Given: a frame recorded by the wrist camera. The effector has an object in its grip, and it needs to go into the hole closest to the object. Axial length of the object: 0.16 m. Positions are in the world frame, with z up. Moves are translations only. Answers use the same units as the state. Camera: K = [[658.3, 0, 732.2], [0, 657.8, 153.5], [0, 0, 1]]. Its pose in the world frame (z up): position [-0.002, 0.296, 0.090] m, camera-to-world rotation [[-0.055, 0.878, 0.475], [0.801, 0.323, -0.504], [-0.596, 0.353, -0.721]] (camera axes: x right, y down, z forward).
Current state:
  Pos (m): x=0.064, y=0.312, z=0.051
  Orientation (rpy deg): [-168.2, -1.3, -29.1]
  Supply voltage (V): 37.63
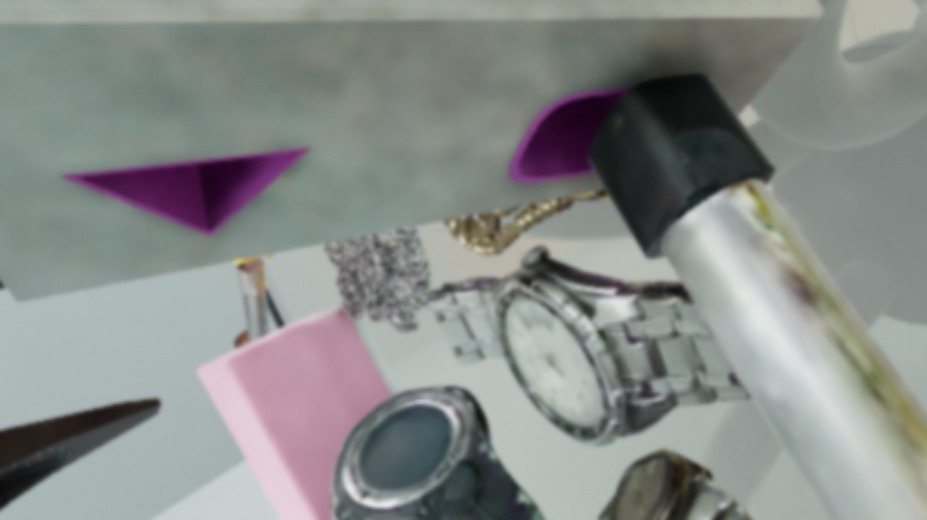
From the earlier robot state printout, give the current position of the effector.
x=0.064, y=0.312, z=0.051

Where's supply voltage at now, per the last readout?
37.63 V

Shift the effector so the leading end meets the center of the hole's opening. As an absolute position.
x=0.067, y=0.308, z=0.055

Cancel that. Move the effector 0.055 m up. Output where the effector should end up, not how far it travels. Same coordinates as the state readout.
x=0.064, y=0.312, z=0.106
